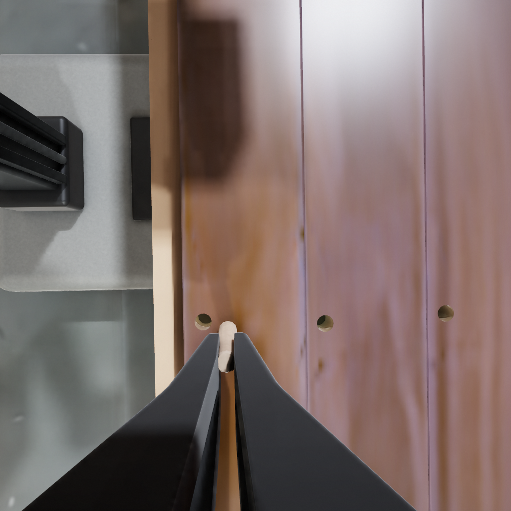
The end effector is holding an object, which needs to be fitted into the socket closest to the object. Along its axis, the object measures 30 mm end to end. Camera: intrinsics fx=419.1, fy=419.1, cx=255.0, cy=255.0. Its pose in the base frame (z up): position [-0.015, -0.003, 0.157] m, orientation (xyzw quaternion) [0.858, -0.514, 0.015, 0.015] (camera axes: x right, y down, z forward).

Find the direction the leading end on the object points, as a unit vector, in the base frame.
[0.07, 0.05, -1.00]
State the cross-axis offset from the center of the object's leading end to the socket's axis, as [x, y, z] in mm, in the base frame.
[-2.1, 7.9, 0.0]
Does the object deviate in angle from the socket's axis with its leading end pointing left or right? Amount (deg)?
Left, 1°
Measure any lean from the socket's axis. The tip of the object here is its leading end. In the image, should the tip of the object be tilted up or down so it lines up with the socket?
down
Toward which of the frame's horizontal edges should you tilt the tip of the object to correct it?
Toward the bottom edge
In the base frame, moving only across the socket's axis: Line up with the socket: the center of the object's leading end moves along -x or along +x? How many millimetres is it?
-x, 2.1 mm
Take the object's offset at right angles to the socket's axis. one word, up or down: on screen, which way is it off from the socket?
down
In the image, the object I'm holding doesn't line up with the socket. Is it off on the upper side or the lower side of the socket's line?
lower
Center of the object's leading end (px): (227, 329)
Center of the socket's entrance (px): (203, 321)
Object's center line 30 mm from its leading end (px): (226, 362)
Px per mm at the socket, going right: 3.1
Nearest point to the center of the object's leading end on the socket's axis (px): (202, 323)
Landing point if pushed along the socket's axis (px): (228, 327)
